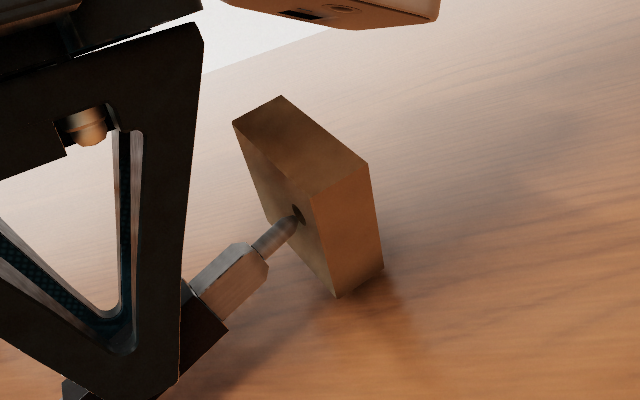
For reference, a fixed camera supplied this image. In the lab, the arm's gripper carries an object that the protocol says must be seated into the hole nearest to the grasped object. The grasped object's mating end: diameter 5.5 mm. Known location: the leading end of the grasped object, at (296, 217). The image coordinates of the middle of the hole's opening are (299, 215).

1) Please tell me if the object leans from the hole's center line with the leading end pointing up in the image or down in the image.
up
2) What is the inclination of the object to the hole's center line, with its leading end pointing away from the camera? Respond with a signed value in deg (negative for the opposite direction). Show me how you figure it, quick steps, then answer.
If it were straight, the object would be seen about 76° from end-on
It's seen about 81° from end-on
Its back end leans 81 - 76 = 5° farther from the camera, so its leading end points closer to the camera
Final answer: -5
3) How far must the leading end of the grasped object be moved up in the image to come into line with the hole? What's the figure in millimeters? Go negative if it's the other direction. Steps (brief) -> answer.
Leading end at (296, 217), hole at (299, 215)
Gap along the axis ≈ 0.6 mm
Pushed straight in, it lands at (298, 216)
Its miss has a component of 1.0 px down in the image
Scale that way ≈ 3.78 px/mm
Offset = 1.0 / 3.78 = 0.3 mm
Final answer: +0.3
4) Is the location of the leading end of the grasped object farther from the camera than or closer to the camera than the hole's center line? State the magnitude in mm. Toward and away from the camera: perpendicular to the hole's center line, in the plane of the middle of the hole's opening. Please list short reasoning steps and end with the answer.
Leading end at (296, 217), hole at (299, 215)
Gap along the axis ≈ 0.6 mm
Pushed straight in, it lands at (298, 216)
Its miss has a component of 1.4 px farther from the camera
Scale that way ≈ 0.91 px/mm
Offset = 1.4 / 0.91 = 1.5 mm
Final answer: farther, 1.5 mm
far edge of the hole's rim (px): (296, 216)
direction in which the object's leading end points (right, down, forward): [0.72, -0.66, 0.21]
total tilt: 12 degrees
